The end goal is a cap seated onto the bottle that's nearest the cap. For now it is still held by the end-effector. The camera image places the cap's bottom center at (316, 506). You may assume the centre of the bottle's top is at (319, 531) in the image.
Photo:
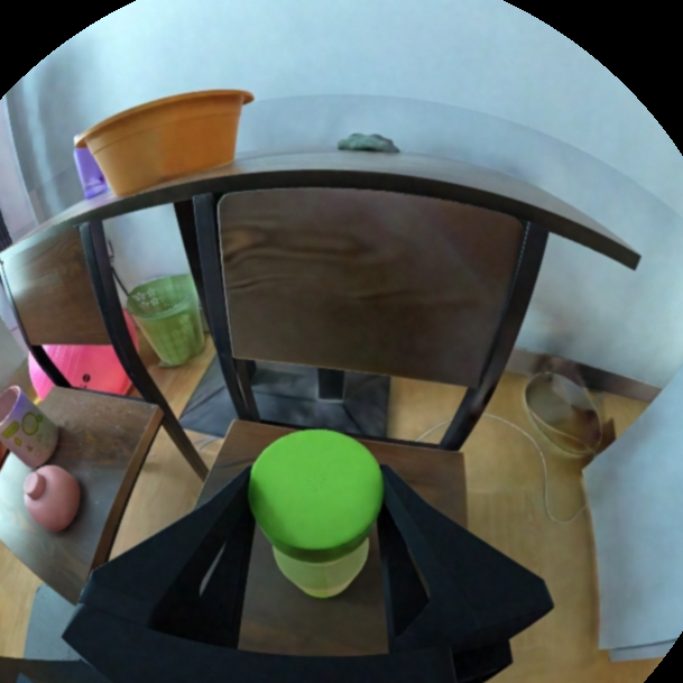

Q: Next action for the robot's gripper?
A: Swing the cap's back end 4° toward the bottom of the picture, pivoting on its bottom. Shift the cap 4.7 mm toward the top of the picture. Then guide it straight on.
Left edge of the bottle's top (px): (284, 531)
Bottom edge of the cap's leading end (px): (316, 563)
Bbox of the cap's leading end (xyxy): [258, 457, 375, 563]
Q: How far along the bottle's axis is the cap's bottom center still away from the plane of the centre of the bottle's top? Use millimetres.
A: Can't tell exactly when looking along the axis: probably 47 to 67 mm. A side view would settle it.
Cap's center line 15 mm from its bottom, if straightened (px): (315, 493)
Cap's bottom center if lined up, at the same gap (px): (315, 496)
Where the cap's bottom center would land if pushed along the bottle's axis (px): (320, 538)
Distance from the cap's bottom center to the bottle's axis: 4.7 mm
